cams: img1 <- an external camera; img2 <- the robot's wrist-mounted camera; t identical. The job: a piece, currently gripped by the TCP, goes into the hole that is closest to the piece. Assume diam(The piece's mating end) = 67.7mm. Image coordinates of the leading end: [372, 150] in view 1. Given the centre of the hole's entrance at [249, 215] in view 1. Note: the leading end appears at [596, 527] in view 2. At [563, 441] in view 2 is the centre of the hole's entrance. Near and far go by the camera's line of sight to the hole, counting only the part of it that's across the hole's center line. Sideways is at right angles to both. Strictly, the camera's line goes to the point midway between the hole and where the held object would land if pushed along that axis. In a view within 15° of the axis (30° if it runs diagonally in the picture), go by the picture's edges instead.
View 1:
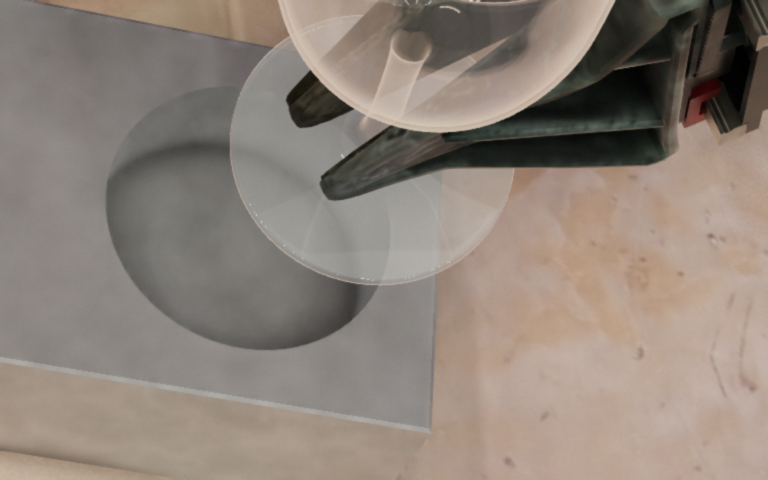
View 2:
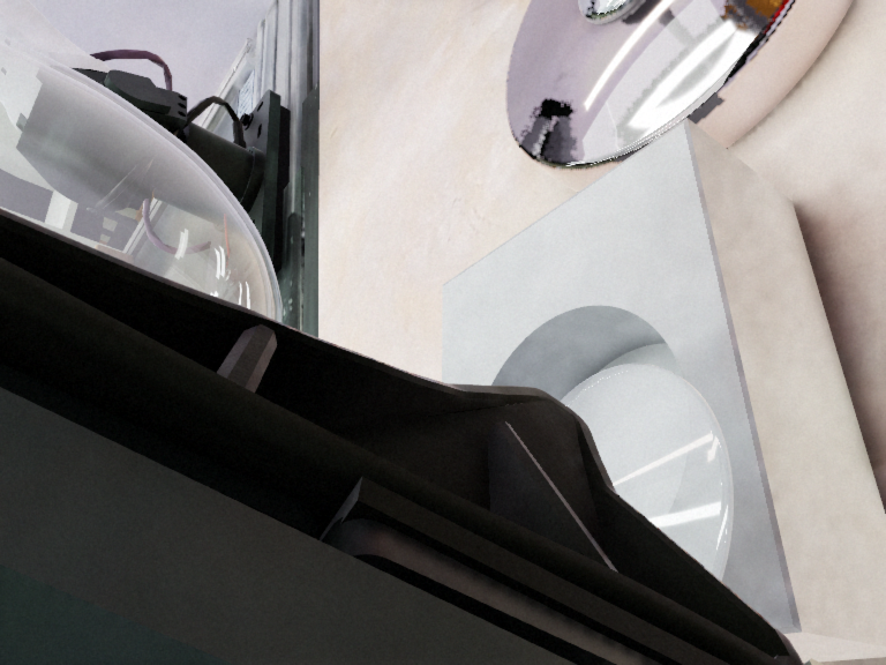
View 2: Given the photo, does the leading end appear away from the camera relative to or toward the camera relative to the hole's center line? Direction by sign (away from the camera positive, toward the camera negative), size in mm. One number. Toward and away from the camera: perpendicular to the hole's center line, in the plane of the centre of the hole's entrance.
-26.7
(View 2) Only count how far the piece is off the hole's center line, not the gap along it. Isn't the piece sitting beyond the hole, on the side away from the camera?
No
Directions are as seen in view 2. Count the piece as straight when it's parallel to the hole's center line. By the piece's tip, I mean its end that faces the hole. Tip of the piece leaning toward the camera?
Yes
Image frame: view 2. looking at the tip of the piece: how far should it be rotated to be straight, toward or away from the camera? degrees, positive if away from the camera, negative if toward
+11°
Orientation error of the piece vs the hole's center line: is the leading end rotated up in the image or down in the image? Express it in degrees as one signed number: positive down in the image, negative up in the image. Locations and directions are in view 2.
4
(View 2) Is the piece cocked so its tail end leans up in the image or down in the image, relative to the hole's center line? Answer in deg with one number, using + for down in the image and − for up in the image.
-4
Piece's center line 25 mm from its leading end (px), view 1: [387, 111]
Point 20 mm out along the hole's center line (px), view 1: [271, 177]
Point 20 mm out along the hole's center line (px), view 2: [502, 420]
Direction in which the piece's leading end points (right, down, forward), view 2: [0.85, 0.38, 0.36]
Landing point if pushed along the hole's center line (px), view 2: [634, 536]
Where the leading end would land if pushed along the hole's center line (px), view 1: [358, 172]
